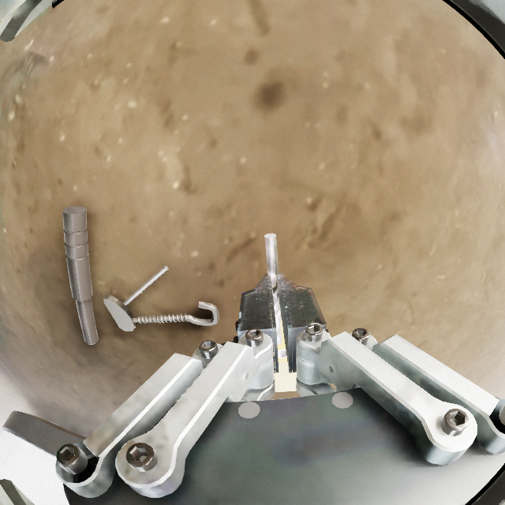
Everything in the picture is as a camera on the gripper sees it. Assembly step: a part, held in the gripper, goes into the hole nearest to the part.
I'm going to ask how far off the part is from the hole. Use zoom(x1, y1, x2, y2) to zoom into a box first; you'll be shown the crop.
zoom(230, 290, 330, 390)
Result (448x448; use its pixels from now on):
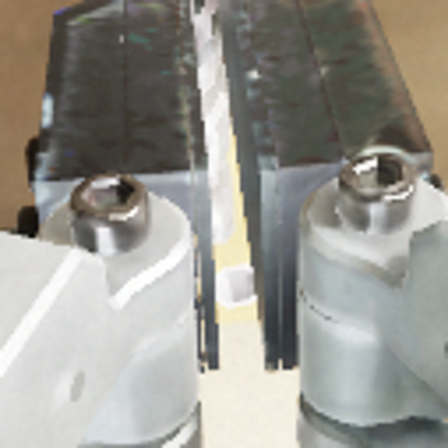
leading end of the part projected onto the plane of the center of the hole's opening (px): (232, 311)
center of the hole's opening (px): (237, 285)
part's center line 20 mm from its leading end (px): (208, 124)
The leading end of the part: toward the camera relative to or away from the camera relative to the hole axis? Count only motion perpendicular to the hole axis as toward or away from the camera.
toward
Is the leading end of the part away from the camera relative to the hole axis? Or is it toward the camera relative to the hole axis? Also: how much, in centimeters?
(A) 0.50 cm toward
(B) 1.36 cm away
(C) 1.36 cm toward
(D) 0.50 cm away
A
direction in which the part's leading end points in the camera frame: [0.10, 0.89, 0.44]
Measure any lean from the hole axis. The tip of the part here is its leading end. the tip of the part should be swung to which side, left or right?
right
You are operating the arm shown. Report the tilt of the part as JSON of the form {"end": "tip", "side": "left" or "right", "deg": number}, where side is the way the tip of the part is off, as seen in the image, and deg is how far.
{"end": "tip", "side": "left", "deg": 6}
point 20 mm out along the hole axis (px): (217, 192)
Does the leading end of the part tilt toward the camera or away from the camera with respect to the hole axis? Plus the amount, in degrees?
3° away
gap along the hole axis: 1.76 cm
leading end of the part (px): (214, 230)
